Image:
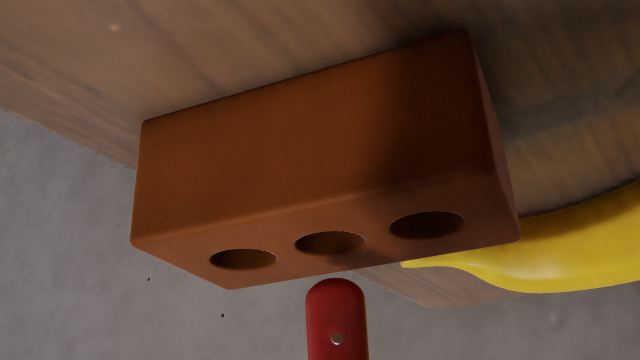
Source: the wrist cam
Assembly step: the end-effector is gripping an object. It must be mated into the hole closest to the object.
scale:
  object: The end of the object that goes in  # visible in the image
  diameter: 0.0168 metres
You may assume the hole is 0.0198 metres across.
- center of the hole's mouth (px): (330, 244)
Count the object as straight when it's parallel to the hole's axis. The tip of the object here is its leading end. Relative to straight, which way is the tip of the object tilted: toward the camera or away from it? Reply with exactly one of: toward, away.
away
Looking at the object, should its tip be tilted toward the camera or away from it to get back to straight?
toward
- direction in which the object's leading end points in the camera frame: [-0.04, -0.85, 0.53]
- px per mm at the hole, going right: 3.5
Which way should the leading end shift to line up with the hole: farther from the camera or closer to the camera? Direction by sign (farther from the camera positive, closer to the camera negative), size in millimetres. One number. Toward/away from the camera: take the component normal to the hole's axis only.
-4.6
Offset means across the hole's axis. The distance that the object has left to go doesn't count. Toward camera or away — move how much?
4.6 mm toward the camera.
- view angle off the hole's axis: 70°
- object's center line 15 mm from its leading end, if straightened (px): (337, 335)
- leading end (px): (334, 281)
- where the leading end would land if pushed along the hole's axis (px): (331, 249)
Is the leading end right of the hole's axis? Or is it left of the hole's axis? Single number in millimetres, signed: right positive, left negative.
0.3
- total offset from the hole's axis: 4.7 mm
